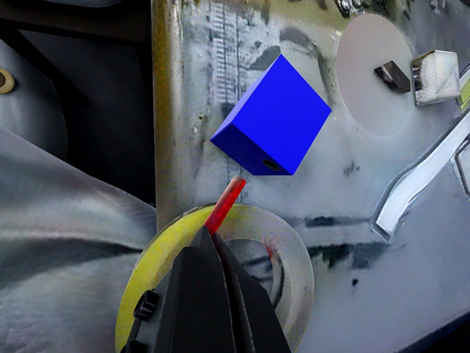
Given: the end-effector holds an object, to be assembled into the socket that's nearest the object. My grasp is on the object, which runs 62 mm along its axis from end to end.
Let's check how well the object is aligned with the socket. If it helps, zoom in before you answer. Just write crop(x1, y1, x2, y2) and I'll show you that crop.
crop(180, 120, 310, 250)
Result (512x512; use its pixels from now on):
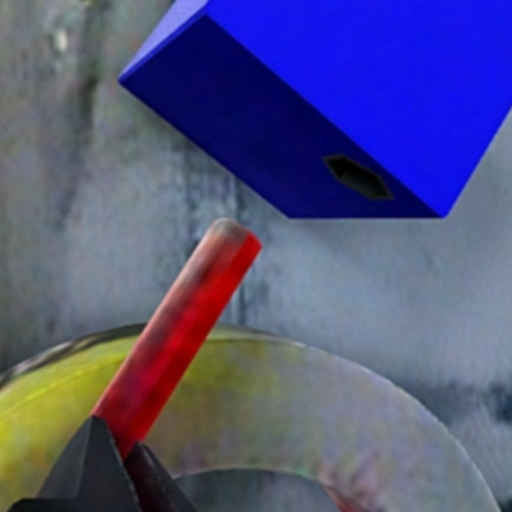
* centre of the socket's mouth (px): [357, 177]
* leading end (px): [240, 230]
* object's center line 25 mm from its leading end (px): [129, 405]
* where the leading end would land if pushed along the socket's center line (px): [302, 135]
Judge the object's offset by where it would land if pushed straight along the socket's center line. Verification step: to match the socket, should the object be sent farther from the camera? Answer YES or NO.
YES
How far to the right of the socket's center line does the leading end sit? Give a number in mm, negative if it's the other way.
-9
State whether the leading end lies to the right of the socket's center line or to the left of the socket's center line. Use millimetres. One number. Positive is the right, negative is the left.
-9
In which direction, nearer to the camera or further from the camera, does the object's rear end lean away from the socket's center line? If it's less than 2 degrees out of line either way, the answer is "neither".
neither
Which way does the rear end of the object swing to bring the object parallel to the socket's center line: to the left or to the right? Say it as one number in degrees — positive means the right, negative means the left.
-1.4
